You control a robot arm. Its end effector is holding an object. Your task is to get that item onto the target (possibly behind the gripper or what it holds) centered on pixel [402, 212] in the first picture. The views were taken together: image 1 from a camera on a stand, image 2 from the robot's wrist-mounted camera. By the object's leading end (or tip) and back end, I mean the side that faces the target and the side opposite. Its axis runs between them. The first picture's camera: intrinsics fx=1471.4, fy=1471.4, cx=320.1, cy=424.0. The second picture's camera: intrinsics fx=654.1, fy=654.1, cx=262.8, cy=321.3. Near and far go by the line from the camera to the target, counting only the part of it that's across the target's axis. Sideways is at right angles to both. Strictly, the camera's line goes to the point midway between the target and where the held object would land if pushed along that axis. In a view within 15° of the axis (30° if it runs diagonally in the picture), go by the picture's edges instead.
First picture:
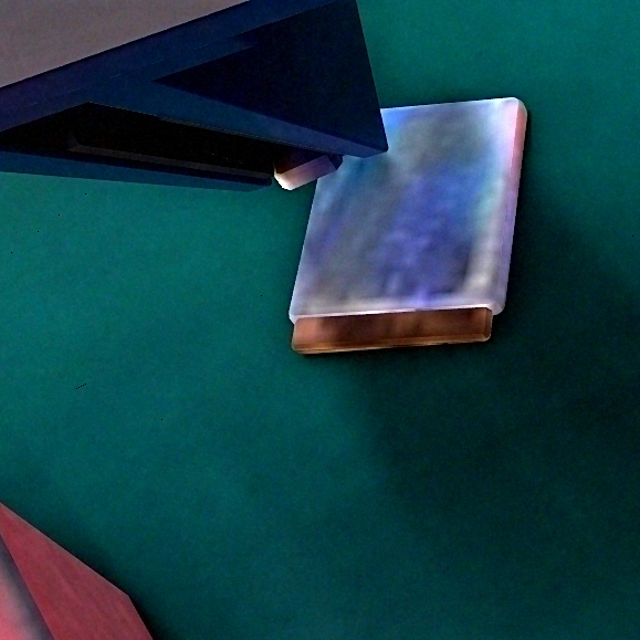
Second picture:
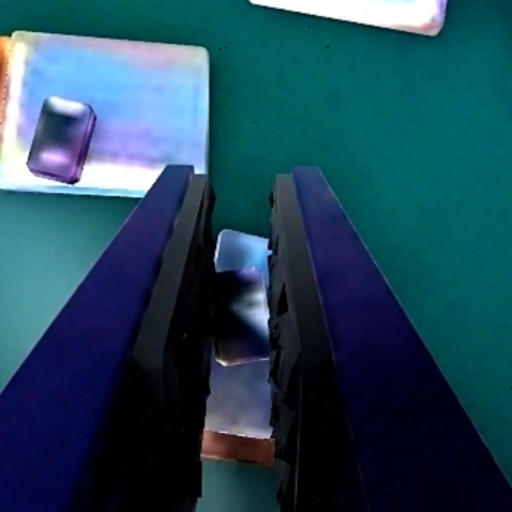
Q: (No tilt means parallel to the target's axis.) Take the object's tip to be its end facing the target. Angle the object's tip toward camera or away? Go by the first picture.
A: away
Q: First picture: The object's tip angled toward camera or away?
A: toward
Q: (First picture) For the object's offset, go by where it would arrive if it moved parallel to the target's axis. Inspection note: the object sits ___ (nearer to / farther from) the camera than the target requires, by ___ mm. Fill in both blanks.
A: Farther from, 7.3 mm
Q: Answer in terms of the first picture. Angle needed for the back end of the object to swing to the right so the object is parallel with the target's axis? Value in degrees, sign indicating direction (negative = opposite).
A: +1
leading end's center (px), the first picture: x=307, y=142
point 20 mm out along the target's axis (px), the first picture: x=345, y=119
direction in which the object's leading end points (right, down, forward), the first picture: [0.43, 0.47, 0.77]
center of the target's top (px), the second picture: x=285, y=351
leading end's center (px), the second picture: x=239, y=317
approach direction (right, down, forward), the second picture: [-0.07, 0.11, 0.99]
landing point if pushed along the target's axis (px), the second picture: x=237, y=326
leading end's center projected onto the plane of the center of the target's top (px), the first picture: x=346, y=200
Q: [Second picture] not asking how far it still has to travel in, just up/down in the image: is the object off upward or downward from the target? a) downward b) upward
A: b
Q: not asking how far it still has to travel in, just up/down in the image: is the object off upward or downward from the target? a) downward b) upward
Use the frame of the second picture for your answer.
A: b
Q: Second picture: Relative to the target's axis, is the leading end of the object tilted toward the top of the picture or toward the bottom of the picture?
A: down
